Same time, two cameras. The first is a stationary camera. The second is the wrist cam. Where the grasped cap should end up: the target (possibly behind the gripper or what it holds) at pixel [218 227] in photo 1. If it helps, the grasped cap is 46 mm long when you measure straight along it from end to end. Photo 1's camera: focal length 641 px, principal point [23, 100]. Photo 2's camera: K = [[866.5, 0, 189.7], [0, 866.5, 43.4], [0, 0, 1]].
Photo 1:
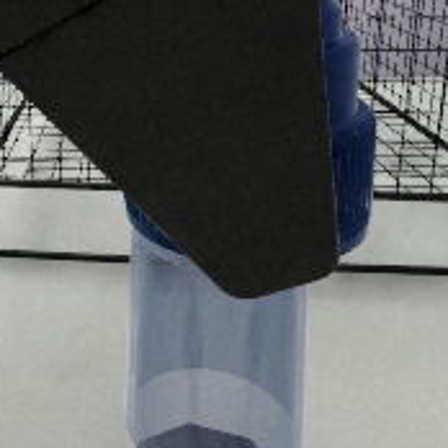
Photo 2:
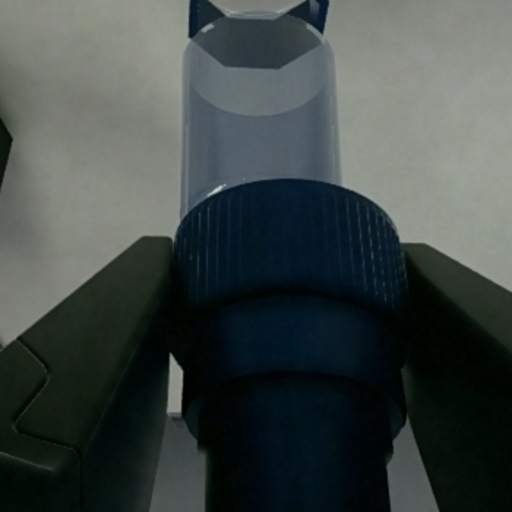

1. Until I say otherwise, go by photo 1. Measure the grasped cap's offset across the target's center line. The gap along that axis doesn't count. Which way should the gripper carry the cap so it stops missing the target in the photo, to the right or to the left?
It should carry it to the left.

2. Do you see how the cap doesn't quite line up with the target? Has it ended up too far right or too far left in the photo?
It's ended up too far right.

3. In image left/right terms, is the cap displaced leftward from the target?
No

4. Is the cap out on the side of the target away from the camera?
Yes

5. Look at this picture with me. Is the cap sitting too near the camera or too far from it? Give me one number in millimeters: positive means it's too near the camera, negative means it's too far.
-3 mm

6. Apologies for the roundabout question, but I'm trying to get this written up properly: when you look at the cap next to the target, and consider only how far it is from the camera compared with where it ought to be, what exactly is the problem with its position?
It's too far from the camera
